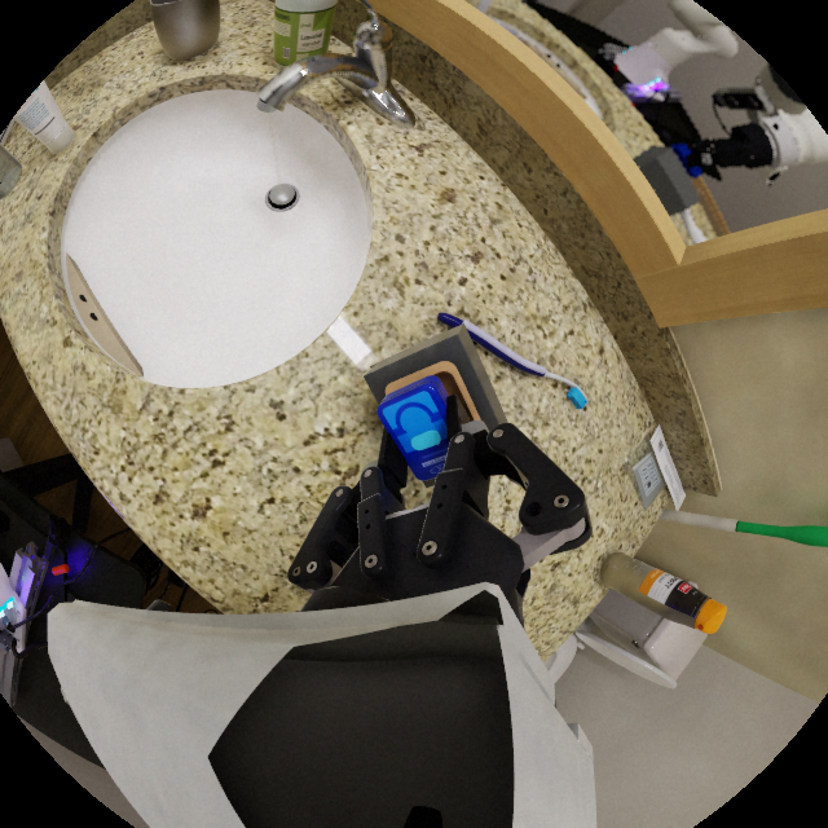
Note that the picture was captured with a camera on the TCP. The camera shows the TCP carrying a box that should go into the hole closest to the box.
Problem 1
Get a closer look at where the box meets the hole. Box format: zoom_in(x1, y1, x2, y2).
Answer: zoom_in(330, 300, 510, 480)
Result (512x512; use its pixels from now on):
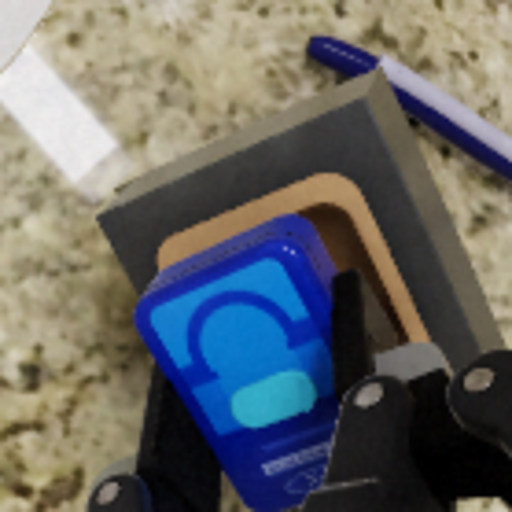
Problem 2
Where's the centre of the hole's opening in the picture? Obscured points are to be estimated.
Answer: (312, 343)
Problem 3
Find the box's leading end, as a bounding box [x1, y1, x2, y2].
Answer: [146, 202, 417, 477]
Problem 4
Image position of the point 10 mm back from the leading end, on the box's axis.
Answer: (276, 371)
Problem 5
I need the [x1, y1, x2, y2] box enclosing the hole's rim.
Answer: [172, 193, 448, 471]
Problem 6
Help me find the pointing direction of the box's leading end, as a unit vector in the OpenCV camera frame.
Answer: [0.19, -0.43, 0.88]
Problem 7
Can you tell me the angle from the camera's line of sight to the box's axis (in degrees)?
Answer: 28
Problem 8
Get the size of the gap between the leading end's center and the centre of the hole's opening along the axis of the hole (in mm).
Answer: 16.6
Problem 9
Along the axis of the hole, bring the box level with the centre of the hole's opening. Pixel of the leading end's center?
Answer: (298, 317)
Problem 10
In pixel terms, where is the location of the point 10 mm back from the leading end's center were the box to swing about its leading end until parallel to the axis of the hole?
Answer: (274, 372)
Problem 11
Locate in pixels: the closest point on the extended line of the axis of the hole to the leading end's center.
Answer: (298, 378)
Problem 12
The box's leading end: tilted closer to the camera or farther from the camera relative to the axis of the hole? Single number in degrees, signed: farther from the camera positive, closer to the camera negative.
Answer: 2
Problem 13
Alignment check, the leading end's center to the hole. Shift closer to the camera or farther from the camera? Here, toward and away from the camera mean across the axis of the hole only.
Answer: farther
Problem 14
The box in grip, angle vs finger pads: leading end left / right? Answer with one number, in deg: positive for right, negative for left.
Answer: 2
